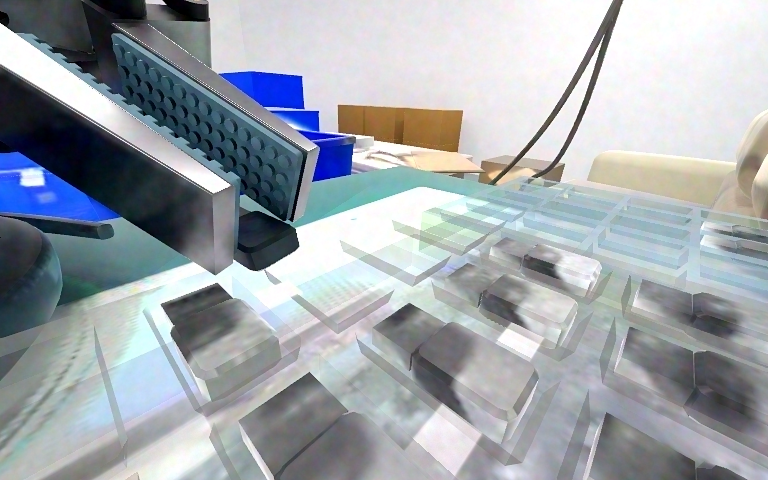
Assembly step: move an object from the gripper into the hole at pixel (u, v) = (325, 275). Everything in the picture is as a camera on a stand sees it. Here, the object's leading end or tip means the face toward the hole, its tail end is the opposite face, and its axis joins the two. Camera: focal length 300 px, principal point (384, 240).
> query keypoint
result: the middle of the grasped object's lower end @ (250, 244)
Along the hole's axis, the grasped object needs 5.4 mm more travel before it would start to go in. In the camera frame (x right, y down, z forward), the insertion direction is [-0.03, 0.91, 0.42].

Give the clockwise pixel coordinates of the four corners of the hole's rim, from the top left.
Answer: (259, 265), (317, 244), (397, 287), (337, 323)
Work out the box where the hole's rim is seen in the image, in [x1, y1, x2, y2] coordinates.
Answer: [259, 244, 397, 323]
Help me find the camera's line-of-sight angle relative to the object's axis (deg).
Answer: 61 deg
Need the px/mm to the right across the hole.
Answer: 3.8
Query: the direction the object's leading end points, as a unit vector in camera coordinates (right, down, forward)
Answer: [0.04, 0.84, 0.54]
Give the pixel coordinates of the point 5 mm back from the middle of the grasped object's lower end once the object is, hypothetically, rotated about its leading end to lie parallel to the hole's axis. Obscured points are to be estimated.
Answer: (247, 227)
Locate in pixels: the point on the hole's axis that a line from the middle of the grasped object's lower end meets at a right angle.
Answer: (324, 257)
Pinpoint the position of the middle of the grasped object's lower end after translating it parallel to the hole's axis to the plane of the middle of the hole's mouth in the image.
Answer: (253, 261)
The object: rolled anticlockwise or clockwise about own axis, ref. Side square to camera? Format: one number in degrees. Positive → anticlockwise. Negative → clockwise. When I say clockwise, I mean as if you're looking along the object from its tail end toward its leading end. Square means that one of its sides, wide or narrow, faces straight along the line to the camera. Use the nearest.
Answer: +23
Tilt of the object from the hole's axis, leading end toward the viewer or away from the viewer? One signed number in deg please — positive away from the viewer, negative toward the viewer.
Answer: +6
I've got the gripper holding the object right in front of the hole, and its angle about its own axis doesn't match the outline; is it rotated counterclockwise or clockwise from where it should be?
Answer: It's rotated 5° counterclockwise from where it should be.
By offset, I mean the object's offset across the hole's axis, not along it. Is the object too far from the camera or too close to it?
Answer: Too far from the camera, by 13.3 mm.
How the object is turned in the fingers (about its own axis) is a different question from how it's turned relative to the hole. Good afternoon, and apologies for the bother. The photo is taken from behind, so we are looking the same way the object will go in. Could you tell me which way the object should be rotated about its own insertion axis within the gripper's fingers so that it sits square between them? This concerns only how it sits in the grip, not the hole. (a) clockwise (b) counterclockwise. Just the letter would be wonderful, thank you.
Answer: b
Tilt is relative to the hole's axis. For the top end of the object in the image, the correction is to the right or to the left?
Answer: right
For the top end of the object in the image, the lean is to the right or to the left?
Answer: left
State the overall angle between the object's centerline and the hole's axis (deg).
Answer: 9 deg
